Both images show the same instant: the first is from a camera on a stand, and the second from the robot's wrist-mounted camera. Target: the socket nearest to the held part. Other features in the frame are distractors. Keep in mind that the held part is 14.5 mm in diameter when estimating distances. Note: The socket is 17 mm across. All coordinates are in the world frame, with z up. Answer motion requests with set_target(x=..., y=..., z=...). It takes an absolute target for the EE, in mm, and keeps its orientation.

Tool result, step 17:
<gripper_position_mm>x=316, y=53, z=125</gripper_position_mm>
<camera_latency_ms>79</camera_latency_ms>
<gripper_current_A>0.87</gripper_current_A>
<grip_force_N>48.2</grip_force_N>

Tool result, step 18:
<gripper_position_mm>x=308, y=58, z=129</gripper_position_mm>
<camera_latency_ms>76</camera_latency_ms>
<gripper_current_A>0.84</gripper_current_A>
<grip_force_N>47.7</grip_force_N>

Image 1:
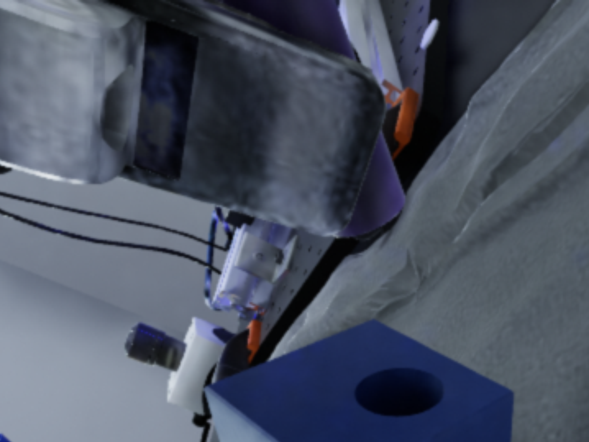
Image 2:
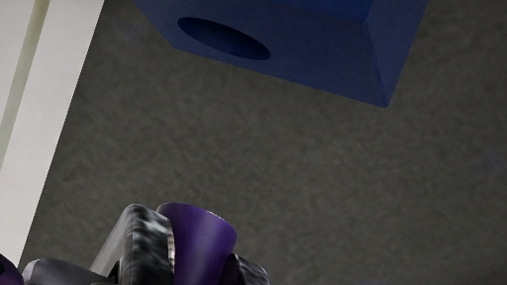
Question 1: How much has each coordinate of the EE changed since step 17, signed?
x=-8, y=5, z=4
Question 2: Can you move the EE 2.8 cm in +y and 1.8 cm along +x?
set_target(x=326, y=86, z=129)
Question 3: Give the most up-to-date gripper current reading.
0.84 A
